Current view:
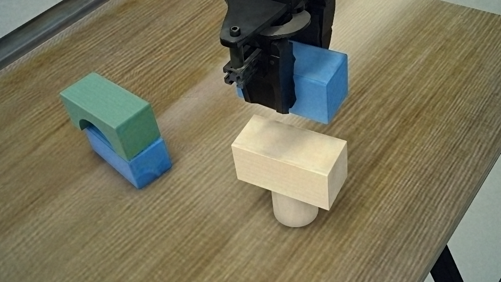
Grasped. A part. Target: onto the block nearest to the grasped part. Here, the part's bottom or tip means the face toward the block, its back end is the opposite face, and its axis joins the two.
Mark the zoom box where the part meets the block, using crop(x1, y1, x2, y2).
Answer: crop(210, 0, 430, 220)
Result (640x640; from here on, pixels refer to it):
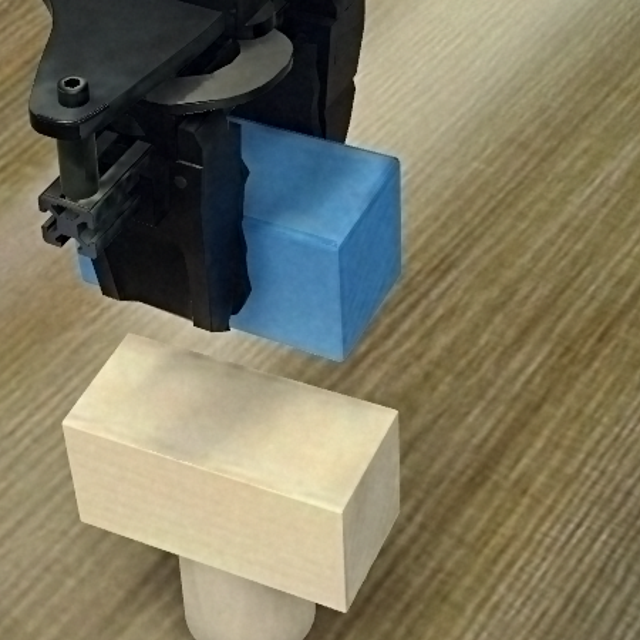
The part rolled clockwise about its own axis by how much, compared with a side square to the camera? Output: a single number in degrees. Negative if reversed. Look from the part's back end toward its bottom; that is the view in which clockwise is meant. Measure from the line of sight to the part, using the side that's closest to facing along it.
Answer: 31.7
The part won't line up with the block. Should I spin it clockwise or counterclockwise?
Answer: Spin it 2.5° counterclockwise.
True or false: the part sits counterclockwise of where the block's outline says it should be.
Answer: False.
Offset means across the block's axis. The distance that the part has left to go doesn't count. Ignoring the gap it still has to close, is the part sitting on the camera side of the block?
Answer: No
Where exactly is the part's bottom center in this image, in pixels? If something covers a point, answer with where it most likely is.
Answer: x=239, y=278
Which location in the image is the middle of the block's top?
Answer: x=227, y=416
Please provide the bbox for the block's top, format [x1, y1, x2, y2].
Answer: [55, 330, 403, 513]
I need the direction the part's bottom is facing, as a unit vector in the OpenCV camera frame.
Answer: [0.11, 0.71, 0.69]
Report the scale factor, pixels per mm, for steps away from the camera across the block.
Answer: 3.5
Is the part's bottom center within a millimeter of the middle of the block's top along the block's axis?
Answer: No
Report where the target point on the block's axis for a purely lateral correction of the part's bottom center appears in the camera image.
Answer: x=223, y=354
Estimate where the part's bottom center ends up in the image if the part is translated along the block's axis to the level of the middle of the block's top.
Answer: x=243, y=339
